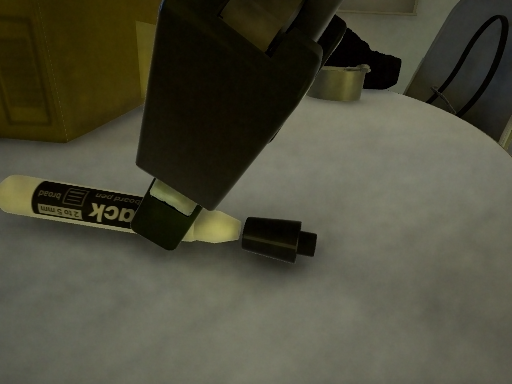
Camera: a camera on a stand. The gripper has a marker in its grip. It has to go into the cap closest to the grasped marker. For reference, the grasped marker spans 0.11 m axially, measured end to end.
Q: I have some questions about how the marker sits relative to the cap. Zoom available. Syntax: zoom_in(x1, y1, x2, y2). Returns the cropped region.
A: zoom_in(190, 160, 290, 260)
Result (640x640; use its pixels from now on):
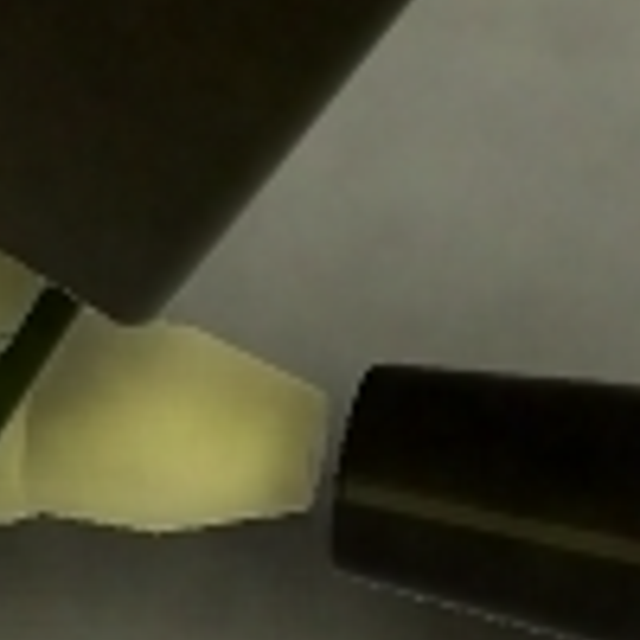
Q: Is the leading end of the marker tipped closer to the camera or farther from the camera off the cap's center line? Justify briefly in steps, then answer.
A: Leading end at (317, 452)
10 mm back along its center line: (177, 429)
If it were straight, that would be at (180, 427)
The difference has a component of 3.7 px closer to the camera
At about 3.98 px/mm, that's 3.7 / 3.98 = 0.9 mm
Its back end leans asin(0.9 / 10) = 5° that way, so its leading end points farther from the camera
Final answer: Farther
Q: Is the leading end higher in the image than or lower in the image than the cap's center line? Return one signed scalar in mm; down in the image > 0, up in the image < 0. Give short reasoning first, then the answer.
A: Leading end at (317, 452), cap at (363, 469)
Gap along the axis ≈ 3.4 mm
Pushed straight in, it lands at (365, 460)
Its miss has a component of 8.6 px up in the image
Scale that way ≈ 14.61 px/mm
Offset = 8.6 / 14.61 = 0.6 mm
Final answer: -0.6
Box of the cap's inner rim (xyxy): [335, 365, 388, 573]
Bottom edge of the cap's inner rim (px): (344, 574)
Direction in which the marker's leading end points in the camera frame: [0.98, 0.15, -0.09]
